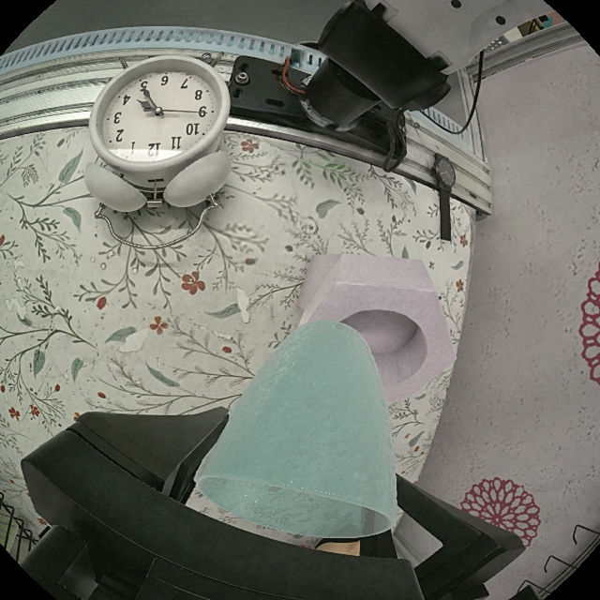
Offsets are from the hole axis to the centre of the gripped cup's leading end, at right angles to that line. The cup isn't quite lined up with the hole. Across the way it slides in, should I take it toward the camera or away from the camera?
away
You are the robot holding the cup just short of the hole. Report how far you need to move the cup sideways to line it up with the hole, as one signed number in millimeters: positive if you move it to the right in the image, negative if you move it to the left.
+31.1 mm
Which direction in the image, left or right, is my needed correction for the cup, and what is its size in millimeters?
Right, 31.1 mm
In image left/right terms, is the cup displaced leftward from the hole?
Yes
